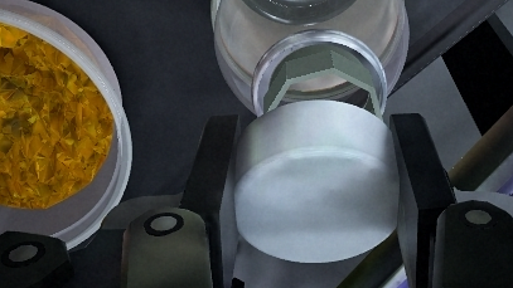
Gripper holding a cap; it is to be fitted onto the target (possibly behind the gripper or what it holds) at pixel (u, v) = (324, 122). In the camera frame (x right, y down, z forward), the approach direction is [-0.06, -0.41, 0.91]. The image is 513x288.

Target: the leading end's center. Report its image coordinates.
[315, 160]
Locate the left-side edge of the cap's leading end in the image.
[232, 168]
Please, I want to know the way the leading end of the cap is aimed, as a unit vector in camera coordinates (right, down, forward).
[-0.05, -0.63, 0.77]
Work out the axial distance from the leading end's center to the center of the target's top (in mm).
23
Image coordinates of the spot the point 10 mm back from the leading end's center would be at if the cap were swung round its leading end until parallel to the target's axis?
[318, 188]
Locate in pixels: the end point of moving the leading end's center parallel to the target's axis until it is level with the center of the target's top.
[309, 107]
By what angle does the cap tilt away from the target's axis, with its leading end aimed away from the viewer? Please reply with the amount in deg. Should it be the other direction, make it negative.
-15
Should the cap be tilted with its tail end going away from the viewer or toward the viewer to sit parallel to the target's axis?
toward
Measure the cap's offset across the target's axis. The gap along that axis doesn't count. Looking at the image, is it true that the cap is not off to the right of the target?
Yes
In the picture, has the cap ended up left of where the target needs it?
Yes
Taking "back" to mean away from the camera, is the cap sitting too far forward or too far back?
too far forward
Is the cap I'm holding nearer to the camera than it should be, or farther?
It's nearer than it should be.
